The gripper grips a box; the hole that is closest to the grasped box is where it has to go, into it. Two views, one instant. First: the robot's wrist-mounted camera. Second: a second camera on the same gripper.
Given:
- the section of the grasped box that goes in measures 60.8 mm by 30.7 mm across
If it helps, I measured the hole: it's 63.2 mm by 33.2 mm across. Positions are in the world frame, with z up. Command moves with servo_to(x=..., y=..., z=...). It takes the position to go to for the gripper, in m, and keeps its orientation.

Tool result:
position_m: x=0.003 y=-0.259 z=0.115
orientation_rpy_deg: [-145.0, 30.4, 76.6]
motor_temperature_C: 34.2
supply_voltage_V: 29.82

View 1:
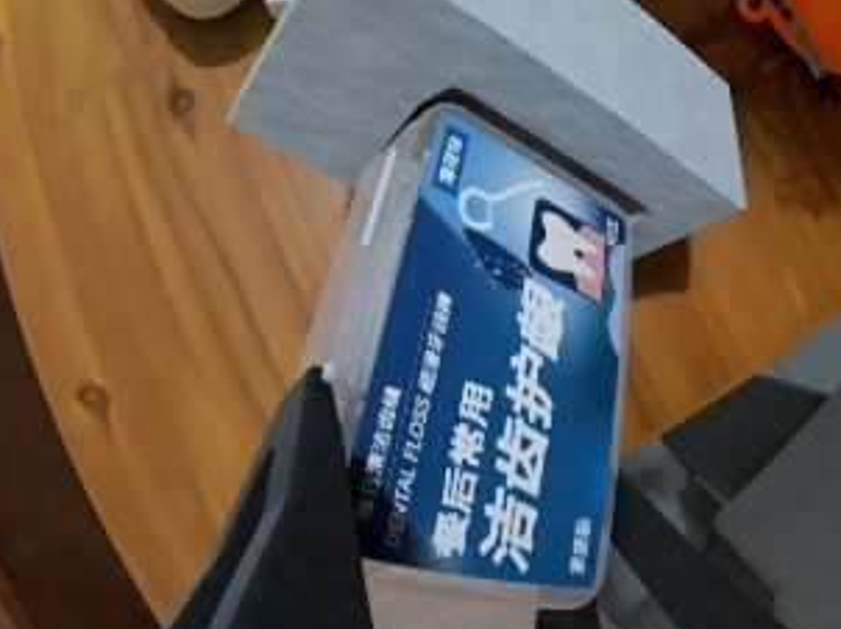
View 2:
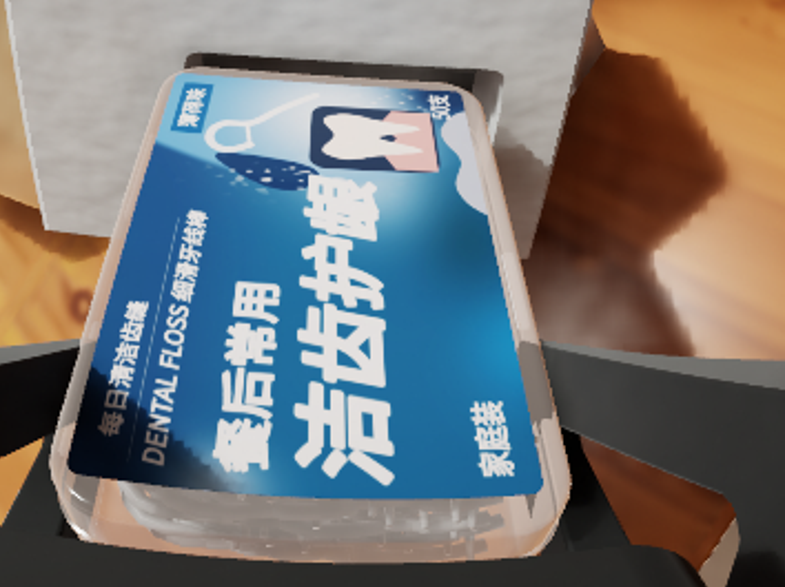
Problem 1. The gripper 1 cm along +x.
servo_to(x=0.013, y=-0.259, z=0.115)
